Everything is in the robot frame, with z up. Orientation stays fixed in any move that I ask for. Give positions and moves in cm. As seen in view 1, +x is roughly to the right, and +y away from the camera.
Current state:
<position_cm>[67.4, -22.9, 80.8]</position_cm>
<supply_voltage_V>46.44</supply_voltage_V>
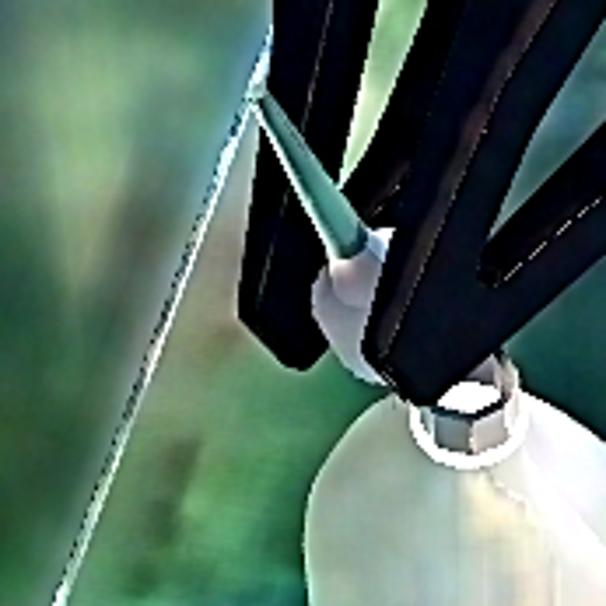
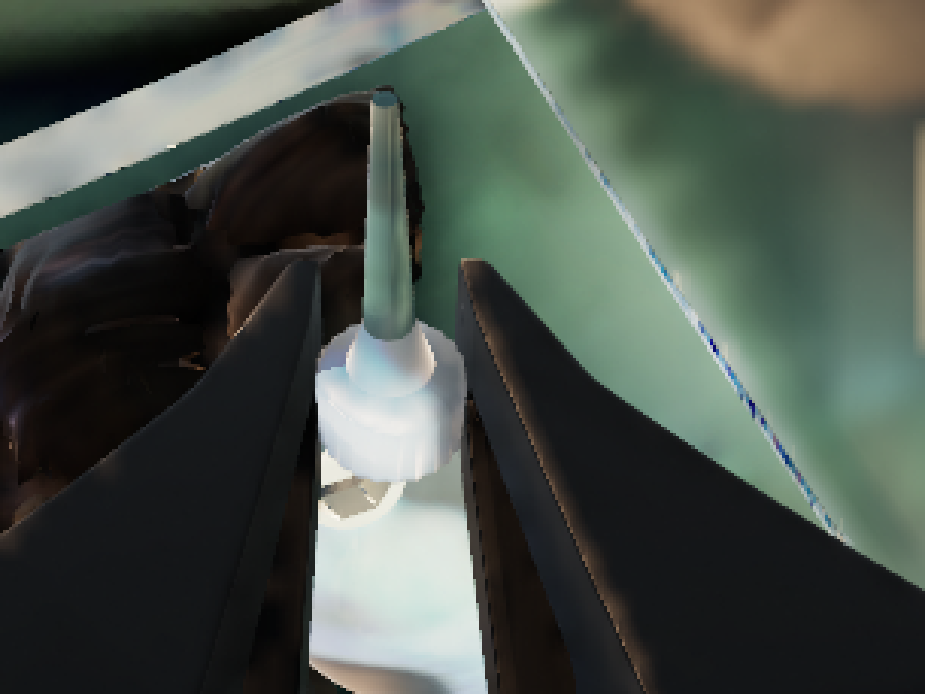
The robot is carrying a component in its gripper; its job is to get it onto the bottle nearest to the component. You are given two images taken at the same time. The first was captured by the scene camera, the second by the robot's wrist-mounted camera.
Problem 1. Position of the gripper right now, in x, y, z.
[67.4, -22.9, 80.8]
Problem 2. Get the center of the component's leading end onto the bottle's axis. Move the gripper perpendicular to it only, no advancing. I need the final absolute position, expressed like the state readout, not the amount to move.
[68.1, -23.4, 80.8]
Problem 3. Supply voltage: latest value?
46.44 V
